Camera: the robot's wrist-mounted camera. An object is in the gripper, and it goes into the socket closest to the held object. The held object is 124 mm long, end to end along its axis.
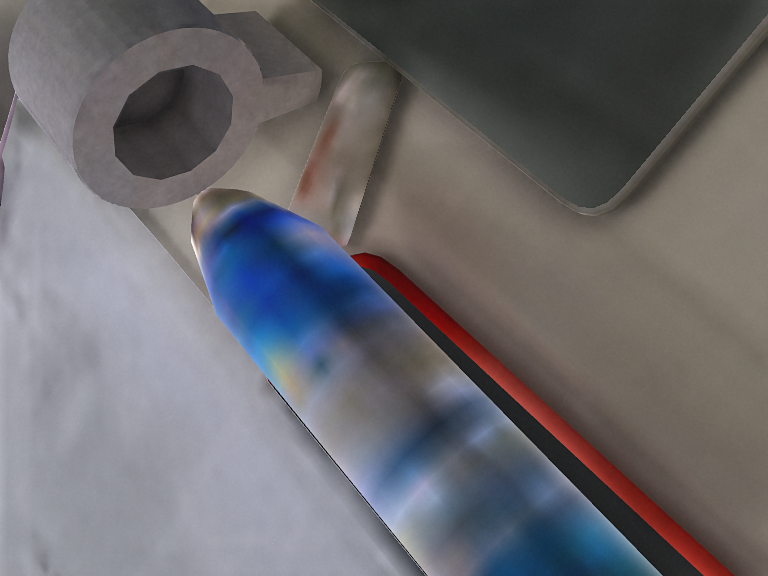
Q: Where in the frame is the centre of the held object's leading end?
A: (206, 200)
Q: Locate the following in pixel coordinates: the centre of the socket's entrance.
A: (176, 125)
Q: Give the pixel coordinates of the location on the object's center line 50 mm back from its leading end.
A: (375, 389)
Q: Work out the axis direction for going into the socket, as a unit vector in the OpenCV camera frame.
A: [-0.63, -0.66, 0.42]
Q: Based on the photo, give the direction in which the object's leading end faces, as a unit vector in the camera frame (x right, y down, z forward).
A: [-0.64, -0.65, 0.41]
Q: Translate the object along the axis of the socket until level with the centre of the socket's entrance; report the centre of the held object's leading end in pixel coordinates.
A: (166, 153)
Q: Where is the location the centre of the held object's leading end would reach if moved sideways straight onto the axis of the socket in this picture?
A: (218, 172)
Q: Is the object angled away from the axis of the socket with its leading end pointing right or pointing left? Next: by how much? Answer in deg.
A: left, 0.6°
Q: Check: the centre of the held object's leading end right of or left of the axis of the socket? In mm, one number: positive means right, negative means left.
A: -5.1
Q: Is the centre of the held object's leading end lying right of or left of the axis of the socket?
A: left
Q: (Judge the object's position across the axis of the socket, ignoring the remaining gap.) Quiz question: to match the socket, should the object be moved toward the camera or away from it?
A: Toward it
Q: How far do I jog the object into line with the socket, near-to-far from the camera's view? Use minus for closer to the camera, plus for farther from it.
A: -4.1 mm
